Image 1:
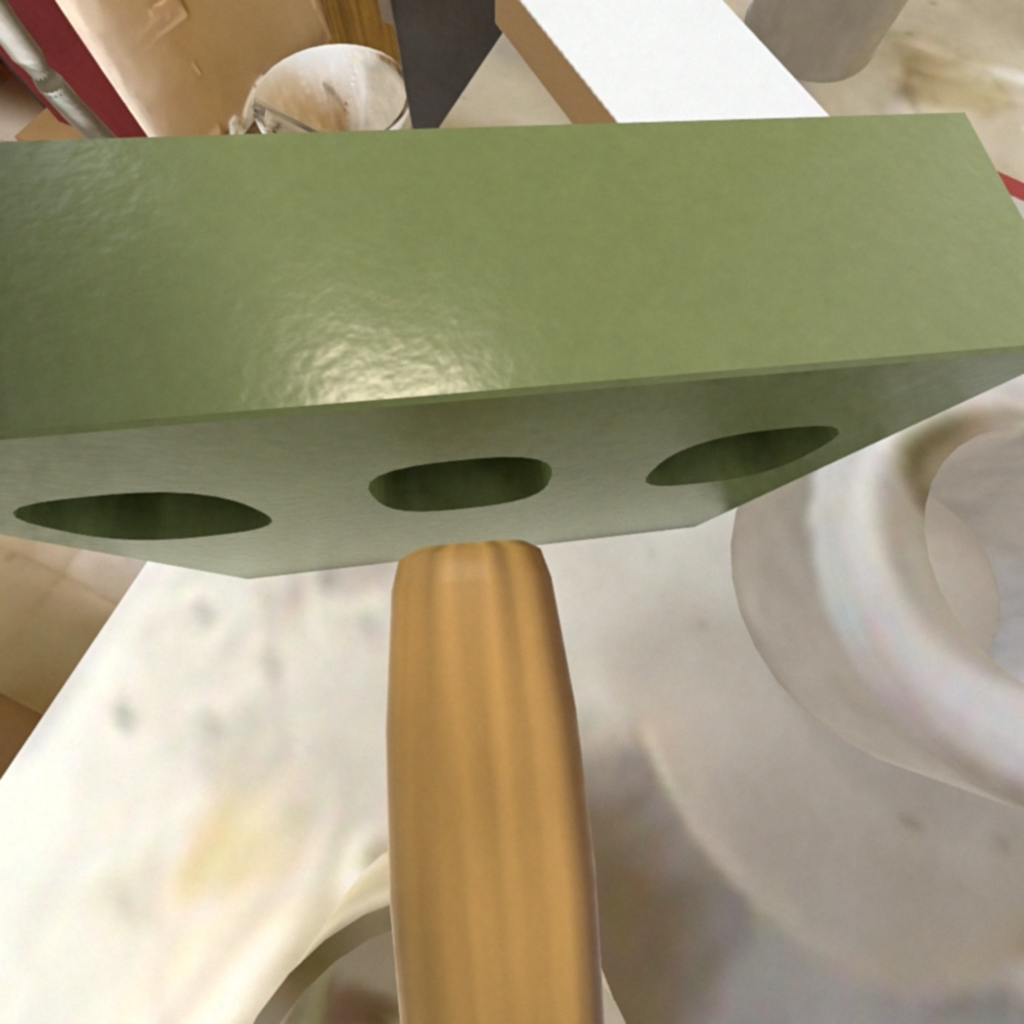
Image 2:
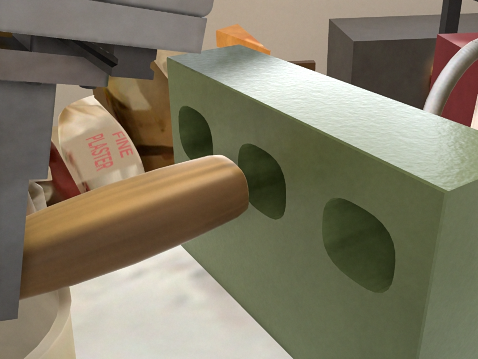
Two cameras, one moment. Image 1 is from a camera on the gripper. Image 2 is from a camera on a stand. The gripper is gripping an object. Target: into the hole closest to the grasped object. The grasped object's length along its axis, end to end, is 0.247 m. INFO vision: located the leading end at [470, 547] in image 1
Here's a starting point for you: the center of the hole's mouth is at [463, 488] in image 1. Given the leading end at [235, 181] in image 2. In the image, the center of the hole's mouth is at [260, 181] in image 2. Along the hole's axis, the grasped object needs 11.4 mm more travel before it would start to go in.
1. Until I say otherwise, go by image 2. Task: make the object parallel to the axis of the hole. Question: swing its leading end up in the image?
no
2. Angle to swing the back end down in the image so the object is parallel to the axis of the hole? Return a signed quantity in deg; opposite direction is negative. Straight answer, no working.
-2.5
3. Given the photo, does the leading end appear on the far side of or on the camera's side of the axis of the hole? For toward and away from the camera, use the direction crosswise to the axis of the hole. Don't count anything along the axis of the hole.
camera's side
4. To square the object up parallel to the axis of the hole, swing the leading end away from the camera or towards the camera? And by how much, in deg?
3.7° away
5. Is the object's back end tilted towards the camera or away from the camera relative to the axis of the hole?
away
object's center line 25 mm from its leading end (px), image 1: [482, 709]
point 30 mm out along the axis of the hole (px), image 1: [481, 665]
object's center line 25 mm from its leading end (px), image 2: [173, 204]
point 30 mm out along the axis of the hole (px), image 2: [190, 203]
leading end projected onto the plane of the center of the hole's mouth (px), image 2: [261, 173]
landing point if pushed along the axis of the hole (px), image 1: [464, 482]
